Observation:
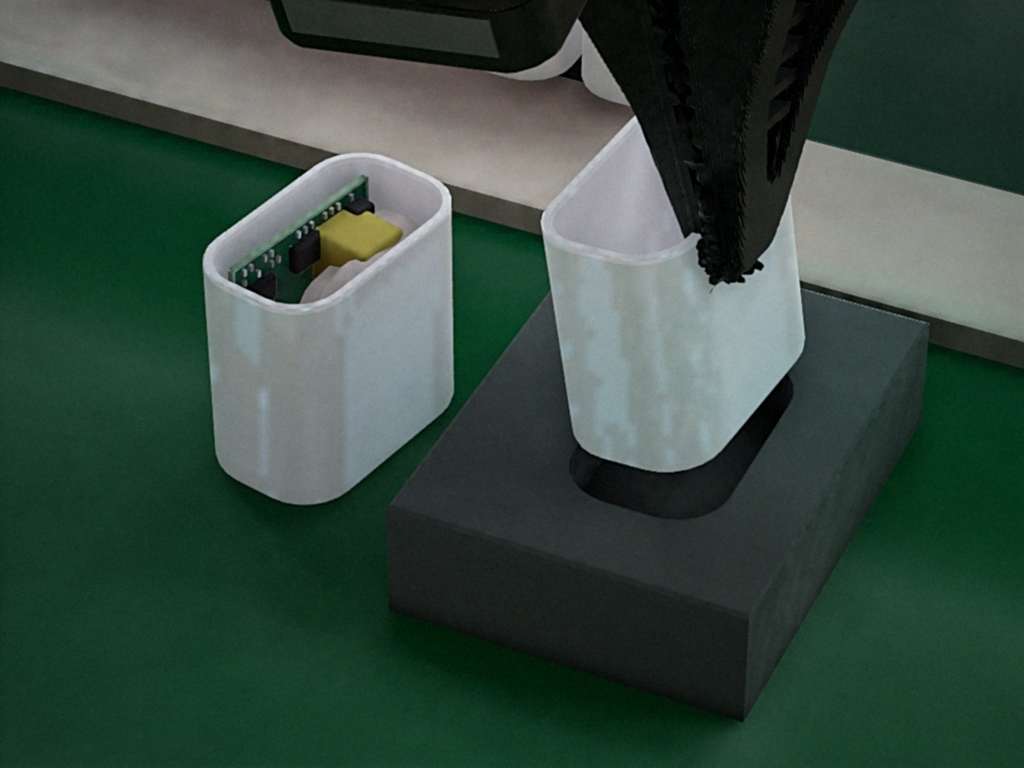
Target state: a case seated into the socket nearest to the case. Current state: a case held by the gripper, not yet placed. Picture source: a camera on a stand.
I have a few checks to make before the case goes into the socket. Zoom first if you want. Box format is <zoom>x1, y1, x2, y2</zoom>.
<zoom>380, 60, 900, 580</zoom>
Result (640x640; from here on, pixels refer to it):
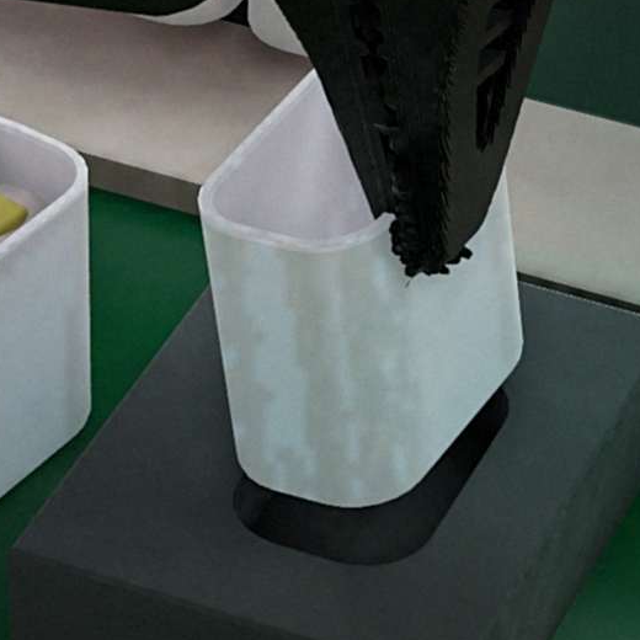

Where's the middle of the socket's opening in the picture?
(372, 451)

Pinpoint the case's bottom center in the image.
(382, 403)

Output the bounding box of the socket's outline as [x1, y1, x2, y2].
[234, 344, 508, 565]

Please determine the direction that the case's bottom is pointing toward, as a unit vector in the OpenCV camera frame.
[0.13, 0.80, 0.59]

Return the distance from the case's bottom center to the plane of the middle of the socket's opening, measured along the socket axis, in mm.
3.6 mm

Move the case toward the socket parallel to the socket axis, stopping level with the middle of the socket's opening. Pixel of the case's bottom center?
(381, 424)

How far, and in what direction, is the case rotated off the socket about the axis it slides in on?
7 degrees clockwise

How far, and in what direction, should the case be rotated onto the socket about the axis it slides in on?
7 degrees counterclockwise

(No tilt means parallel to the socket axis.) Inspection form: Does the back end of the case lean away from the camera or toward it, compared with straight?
The back end leans 2° away from the camera.

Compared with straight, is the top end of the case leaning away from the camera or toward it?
Away

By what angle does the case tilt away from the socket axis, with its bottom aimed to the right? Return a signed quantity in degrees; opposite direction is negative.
8

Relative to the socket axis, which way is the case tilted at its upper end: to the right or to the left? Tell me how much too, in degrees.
left, 8 deg

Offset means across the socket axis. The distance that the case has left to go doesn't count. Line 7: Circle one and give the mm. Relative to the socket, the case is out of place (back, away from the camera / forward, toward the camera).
Back, away from the camera, 5.8 mm

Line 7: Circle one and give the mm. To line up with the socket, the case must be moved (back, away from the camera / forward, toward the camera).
Forward, toward the camera, 5.8 mm

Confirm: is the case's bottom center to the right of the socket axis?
yes

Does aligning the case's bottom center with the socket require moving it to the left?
yes

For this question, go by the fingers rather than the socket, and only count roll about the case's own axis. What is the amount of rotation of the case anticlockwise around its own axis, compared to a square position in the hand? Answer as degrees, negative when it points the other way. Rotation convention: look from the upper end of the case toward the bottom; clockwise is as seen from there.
-7

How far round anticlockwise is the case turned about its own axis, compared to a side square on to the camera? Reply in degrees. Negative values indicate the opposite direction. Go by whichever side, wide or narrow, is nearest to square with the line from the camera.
-34
